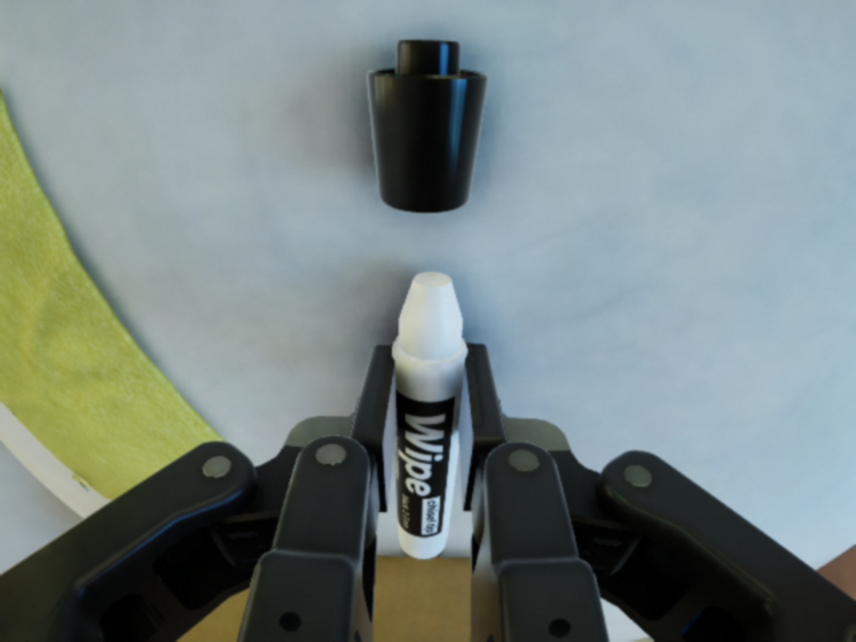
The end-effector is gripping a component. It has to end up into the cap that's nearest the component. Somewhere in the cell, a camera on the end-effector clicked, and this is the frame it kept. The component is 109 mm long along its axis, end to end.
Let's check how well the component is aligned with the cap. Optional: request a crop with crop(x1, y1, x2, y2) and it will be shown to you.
crop(260, 90, 650, 480)
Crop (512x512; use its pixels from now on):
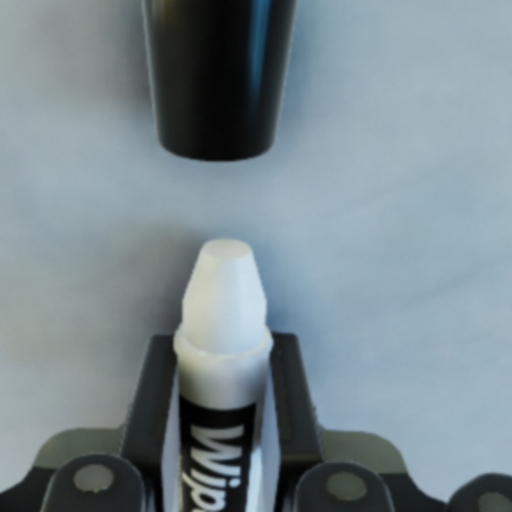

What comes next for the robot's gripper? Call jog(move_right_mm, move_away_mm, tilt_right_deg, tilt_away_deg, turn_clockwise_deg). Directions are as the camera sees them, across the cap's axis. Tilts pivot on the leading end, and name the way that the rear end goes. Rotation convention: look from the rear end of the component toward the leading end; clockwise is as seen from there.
jog(-2.1, -3.1, 0, 10, 0)
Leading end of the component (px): [226, 248]
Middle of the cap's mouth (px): [216, 138]
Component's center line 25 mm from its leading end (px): [222, 370]
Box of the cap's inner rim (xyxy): [163, 120, 269, 159]
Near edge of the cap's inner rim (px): [214, 159]
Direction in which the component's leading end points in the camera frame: [0.03, -0.87, -0.50]
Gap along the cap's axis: 20.5 mm
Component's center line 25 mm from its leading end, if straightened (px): [222, 356]
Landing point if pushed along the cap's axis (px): [231, 130]
